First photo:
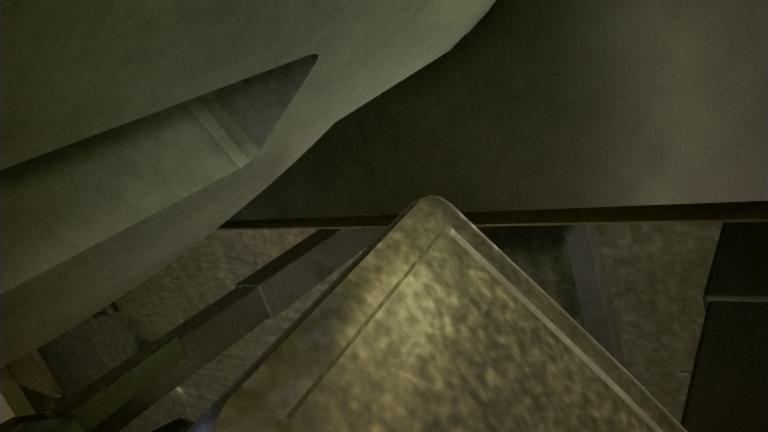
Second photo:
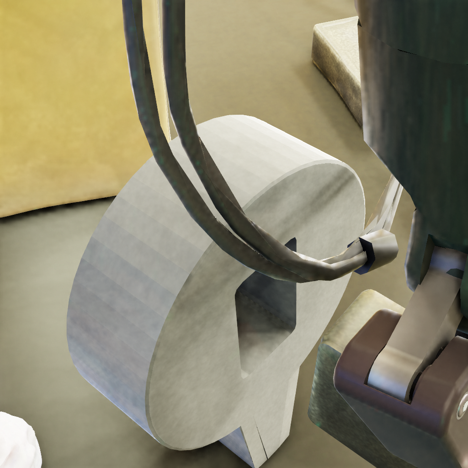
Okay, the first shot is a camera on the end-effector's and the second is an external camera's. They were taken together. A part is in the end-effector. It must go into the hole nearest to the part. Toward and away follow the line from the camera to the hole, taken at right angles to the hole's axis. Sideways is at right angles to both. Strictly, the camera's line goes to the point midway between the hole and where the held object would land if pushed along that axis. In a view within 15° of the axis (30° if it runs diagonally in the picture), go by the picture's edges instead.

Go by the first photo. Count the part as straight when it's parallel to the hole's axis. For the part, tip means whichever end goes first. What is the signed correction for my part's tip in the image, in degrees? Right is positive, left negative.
4°
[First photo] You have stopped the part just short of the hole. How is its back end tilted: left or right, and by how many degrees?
Right, 4°
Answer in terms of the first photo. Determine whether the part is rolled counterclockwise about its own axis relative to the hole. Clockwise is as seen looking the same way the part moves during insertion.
No
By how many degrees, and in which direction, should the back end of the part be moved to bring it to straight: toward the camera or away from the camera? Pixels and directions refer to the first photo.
2°, away from the camera
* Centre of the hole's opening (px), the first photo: (149, 175)
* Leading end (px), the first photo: (297, 314)
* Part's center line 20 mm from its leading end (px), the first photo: (395, 414)
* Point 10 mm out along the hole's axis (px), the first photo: (193, 228)
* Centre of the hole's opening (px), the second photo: (268, 311)
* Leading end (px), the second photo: (331, 353)
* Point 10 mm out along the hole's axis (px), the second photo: (288, 324)
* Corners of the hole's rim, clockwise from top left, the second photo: (234, 289), (296, 234), (296, 329), (242, 381)
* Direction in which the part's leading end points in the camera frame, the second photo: [-0.78, -0.45, 0.43]
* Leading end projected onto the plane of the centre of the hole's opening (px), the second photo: (271, 313)
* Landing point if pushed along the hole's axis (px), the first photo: (169, 161)
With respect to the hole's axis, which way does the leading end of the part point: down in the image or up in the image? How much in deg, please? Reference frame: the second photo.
Down, 2°
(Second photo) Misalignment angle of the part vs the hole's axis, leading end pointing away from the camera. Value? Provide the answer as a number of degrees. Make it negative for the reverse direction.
-4
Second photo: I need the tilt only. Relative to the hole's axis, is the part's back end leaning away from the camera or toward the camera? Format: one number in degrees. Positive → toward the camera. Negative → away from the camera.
-4
